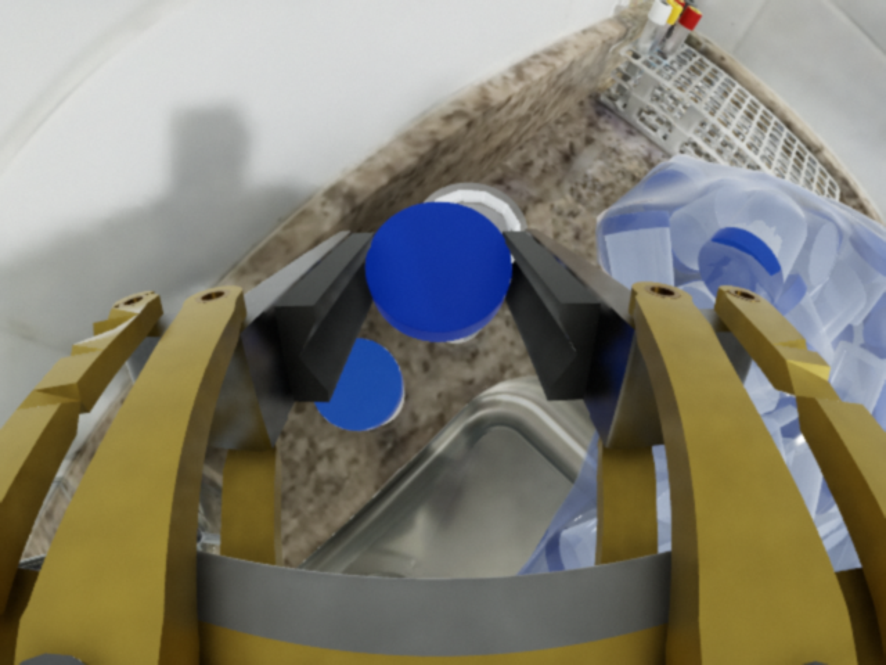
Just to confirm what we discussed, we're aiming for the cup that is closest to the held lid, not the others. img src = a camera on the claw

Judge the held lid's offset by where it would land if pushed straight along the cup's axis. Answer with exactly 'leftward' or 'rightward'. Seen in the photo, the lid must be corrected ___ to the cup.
rightward
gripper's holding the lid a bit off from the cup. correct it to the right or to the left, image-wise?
to the right
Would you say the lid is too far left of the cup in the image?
Yes
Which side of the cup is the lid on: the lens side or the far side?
the lens side
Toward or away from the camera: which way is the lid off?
Toward the camera
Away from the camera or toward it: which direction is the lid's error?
Toward the camera.
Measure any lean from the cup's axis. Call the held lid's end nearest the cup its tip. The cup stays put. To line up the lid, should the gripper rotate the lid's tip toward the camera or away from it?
Rotate the tip 2° away from the camera.
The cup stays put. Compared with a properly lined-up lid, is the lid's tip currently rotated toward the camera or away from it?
The tip is rotated 2° toward the camera.
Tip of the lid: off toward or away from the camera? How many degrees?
Toward, 2°
